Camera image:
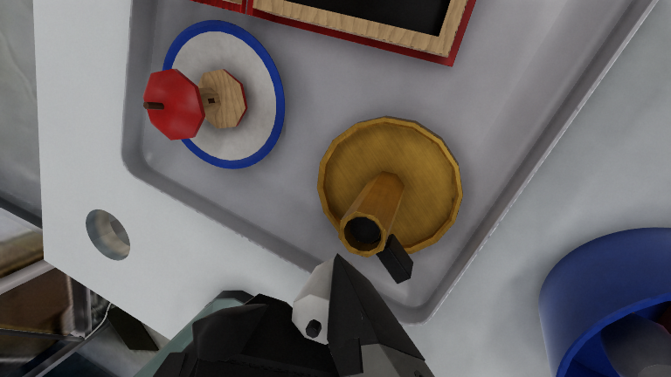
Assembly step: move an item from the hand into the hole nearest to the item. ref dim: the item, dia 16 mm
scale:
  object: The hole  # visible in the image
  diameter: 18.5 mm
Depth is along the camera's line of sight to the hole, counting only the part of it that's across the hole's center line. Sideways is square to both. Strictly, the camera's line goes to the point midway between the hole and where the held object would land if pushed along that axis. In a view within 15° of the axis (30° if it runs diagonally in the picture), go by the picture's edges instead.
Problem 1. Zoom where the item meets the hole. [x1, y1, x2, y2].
[200, 117, 460, 377]
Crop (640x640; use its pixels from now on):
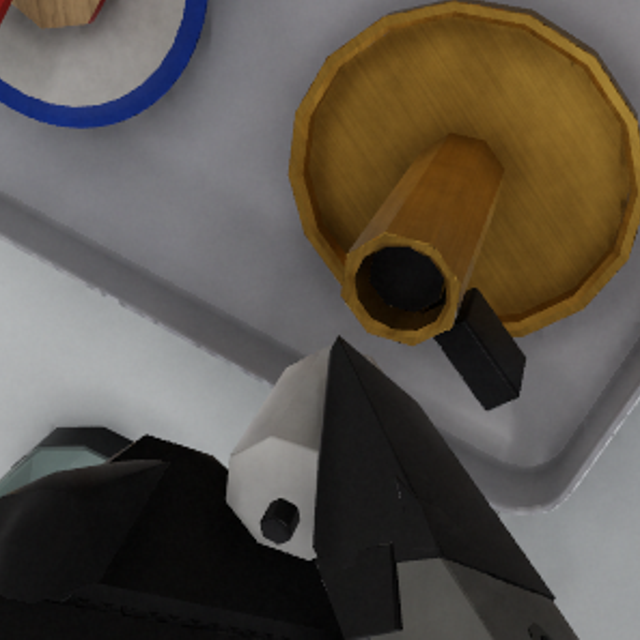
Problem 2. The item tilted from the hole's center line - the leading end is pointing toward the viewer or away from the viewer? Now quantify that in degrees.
1° away
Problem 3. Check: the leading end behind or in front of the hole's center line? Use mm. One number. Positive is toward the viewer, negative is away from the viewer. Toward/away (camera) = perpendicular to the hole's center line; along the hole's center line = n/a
8.2
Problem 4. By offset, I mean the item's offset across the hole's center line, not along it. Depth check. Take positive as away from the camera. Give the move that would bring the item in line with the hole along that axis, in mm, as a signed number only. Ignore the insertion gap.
+8.2
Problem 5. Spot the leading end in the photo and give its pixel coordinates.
(344, 391)
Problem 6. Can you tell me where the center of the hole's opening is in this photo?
(398, 291)
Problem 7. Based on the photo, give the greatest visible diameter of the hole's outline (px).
100
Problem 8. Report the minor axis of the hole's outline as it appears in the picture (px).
85
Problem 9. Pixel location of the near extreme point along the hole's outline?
(419, 252)
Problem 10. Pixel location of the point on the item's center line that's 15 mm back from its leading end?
(310, 461)
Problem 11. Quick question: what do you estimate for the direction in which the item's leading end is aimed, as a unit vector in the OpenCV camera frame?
[0.29, -0.32, 0.90]
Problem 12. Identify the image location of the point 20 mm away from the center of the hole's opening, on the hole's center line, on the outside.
(371, 343)
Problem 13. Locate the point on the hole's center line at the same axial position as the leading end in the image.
(324, 432)
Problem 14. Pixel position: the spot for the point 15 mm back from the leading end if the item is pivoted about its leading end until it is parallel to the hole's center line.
(308, 460)
